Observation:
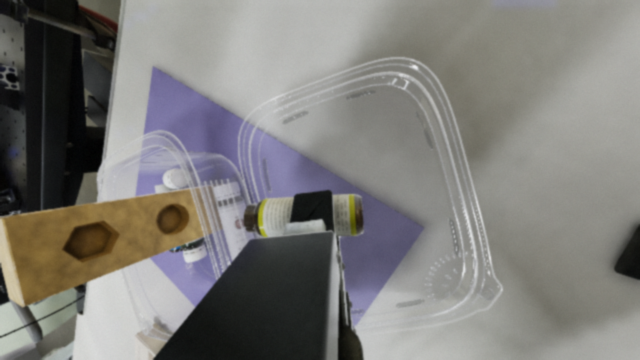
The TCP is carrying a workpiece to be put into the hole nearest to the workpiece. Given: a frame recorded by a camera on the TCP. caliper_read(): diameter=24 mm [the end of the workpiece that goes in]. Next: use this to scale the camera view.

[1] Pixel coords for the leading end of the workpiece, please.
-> [251, 218]
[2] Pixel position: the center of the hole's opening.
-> [173, 219]
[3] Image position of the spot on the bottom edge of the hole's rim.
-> [171, 234]
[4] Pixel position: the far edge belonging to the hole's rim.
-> [189, 218]
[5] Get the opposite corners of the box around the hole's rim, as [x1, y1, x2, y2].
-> [156, 203, 189, 234]
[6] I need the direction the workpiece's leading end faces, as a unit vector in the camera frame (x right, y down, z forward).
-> [-0.98, 0.07, 0.18]
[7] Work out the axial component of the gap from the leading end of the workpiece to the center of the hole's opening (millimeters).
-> 84 mm
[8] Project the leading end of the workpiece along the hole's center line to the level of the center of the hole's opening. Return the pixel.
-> [173, 218]
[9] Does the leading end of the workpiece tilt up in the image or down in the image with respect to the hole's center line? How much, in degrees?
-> down, 2°
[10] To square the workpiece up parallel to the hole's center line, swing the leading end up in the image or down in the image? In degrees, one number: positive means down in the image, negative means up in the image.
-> -2
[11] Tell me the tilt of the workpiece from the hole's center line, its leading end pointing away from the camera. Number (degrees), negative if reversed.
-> -15
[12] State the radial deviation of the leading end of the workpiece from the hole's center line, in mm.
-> 0 mm
